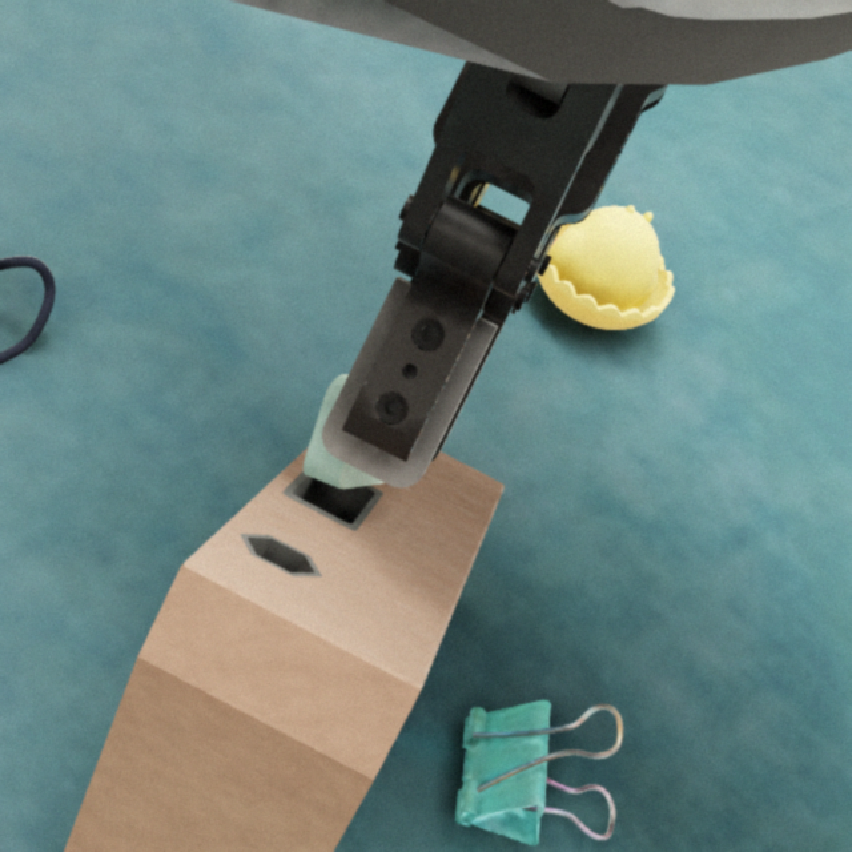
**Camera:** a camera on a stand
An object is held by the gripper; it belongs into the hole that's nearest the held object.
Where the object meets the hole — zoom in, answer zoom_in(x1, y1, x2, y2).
zoom_in(260, 400, 410, 550)
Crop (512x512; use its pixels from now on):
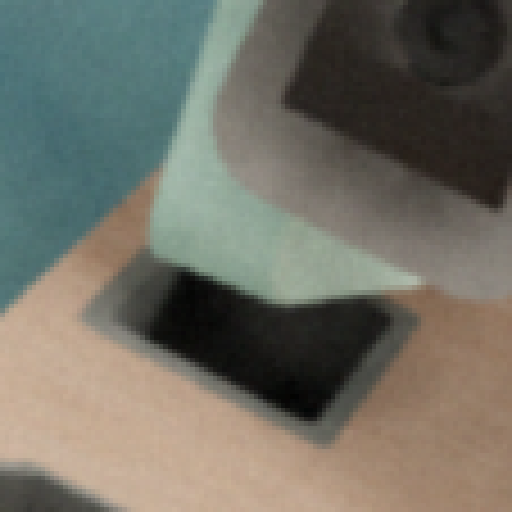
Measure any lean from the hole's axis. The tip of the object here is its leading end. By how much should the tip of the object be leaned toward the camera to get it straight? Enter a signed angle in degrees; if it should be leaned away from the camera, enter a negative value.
-4°
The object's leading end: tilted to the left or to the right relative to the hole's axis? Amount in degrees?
Right, 9°
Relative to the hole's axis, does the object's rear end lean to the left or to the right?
Left
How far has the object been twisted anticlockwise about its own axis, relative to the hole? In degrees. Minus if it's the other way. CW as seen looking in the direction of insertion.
-16
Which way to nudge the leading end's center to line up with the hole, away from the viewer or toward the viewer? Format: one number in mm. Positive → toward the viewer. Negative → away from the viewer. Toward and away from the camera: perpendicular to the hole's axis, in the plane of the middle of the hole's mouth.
-0.1
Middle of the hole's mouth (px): (257,318)
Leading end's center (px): (291,268)
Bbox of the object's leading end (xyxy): [135, 232, 438, 307]
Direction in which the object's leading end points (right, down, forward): [-0.30, 0.95, 0.14]
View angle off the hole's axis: 74°
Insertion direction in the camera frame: [-0.44, 0.87, 0.21]
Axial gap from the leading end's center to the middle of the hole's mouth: 3.8 mm
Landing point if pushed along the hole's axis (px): (264,322)
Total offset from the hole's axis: 0.6 mm
